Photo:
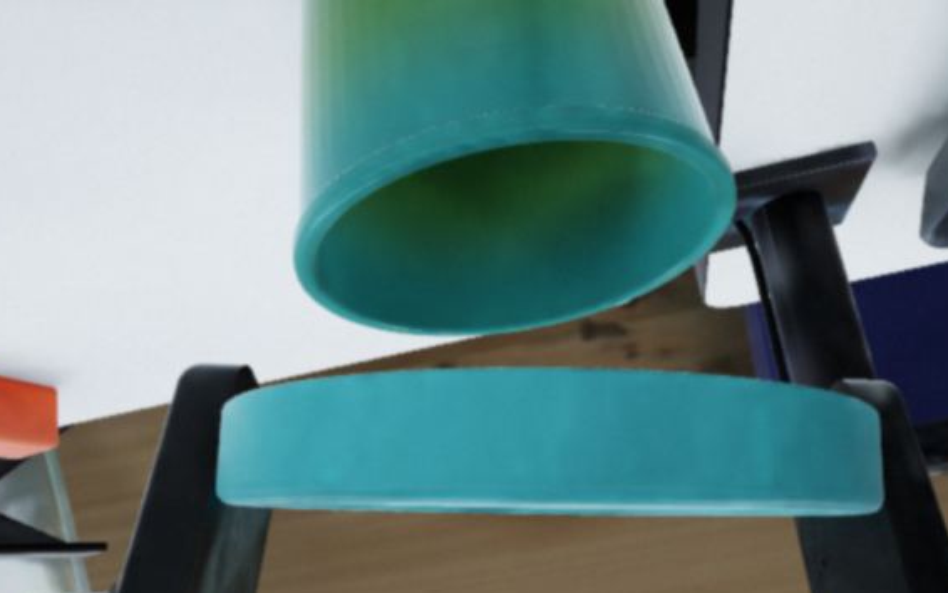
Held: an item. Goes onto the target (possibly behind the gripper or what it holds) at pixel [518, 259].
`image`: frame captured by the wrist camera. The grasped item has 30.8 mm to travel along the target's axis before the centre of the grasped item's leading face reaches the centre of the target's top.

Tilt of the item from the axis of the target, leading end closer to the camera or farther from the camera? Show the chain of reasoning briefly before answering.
If it were straight, the item would be seen about 78° from end-on
It's seen about 83° from end-on
Its back end leans 83 - 78 = 5° farther from the camera, so its leading end points closer to the camera
So: closer
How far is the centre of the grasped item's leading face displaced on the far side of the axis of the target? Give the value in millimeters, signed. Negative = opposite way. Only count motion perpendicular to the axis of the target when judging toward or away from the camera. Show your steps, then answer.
Leading end at (545, 425), target at (518, 259)
Gap along the axis ≈ 30.8 mm
Pushed straight on, it lands at (505, 195)
Its miss has a component of 65.1 px closer to the camera
Scale that way ≈ 3.25 px/mm
Offset = 65.1 / 3.25 = 20.0 mm
So: -20.0
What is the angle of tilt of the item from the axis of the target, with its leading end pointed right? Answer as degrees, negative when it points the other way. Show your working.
Leading end at (545, 425)
10 mm back along its center line: (544, 510)
If it were straight, that would be at (559, 508)
The difference has a component of 15.2 px left
At about 8.59 px/mm, that's 15.2 / 8.59 = 1.8 mm
Its back end leans asin(1.8 / 10) = 10° that way, so its leading end points right
So: 10
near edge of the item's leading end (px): (526, 365)
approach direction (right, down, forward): [-0.16, -0.96, 0.25]
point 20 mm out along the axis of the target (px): (539, 383)
